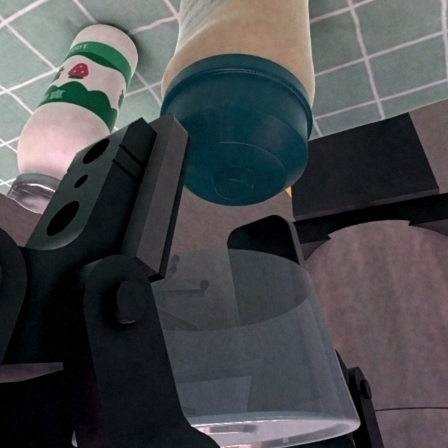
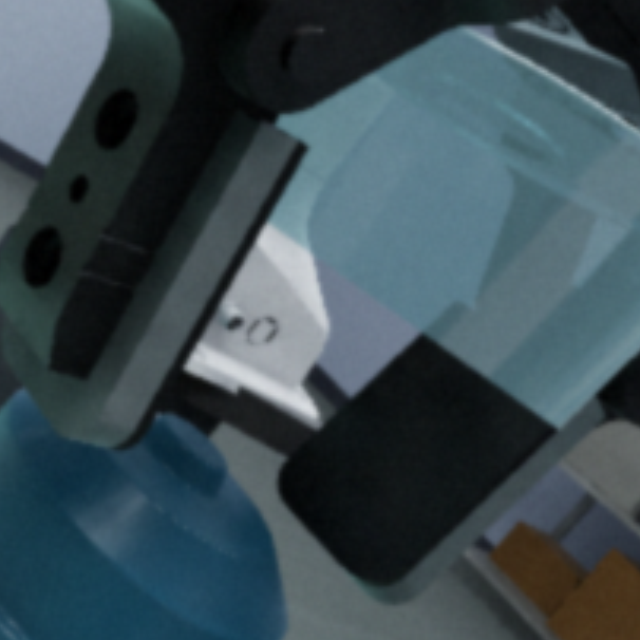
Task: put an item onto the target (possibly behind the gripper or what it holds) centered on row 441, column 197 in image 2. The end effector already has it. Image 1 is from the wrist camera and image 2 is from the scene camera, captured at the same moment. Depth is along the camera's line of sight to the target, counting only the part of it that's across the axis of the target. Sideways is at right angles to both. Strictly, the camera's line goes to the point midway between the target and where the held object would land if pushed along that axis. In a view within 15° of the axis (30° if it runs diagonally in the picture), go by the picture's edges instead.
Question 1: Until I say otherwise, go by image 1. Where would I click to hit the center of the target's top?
(233, 190)

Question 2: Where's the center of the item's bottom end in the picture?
(209, 297)

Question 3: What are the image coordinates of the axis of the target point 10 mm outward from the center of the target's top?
(232, 223)

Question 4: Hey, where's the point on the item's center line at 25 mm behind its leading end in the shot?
(212, 435)

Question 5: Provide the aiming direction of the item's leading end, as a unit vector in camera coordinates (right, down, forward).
[-0.08, -0.72, 0.69]

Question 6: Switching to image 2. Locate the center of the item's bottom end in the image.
(363, 291)

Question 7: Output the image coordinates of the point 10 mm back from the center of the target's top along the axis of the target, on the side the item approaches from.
(246, 380)

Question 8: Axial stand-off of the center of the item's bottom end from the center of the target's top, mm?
28 mm

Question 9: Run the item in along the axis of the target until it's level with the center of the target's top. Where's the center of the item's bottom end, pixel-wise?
(217, 469)

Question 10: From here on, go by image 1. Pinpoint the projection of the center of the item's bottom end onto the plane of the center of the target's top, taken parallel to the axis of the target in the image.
(217, 195)

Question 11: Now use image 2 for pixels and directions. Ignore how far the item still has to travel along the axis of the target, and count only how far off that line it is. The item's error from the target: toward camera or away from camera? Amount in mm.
Toward camera, 3 mm.

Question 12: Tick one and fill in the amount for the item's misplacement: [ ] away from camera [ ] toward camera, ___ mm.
Toward camera, 3 mm

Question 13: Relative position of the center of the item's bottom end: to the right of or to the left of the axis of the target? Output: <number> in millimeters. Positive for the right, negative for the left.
4

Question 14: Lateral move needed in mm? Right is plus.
-4 mm

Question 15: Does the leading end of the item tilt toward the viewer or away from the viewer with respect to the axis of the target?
Toward

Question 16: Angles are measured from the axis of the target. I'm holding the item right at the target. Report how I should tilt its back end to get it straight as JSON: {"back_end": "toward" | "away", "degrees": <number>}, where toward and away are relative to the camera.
{"back_end": "toward", "degrees": 5}

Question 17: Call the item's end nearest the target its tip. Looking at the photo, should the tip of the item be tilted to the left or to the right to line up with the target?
To the left.

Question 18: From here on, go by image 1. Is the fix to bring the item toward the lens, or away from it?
Toward the lens, 3 mm.

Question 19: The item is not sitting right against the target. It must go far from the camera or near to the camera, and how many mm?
Near to the camera, by 3 mm.
